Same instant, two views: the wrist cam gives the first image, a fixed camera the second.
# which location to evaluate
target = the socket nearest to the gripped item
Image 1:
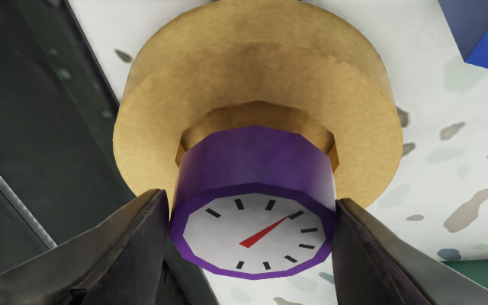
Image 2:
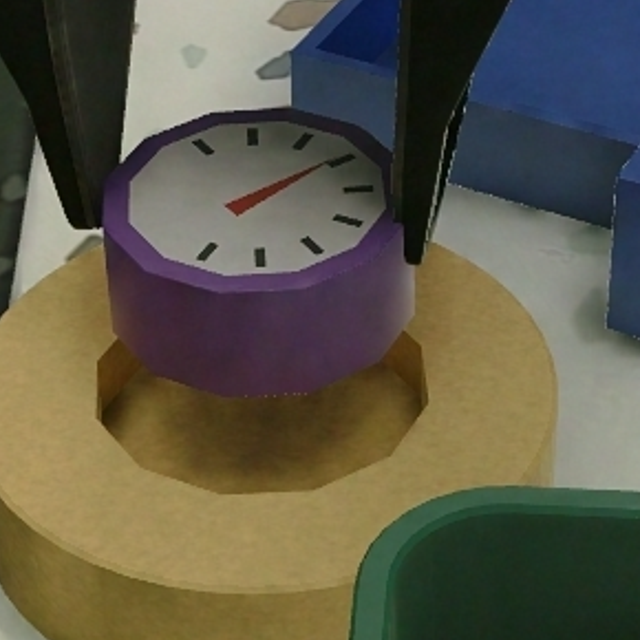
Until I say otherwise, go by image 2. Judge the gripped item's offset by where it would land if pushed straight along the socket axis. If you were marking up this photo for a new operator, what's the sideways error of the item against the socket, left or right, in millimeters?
Right, 0.7 mm
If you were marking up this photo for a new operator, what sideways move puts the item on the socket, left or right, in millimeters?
Left, 0.7 mm
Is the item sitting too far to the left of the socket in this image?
No
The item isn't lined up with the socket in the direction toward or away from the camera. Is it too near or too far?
Too far
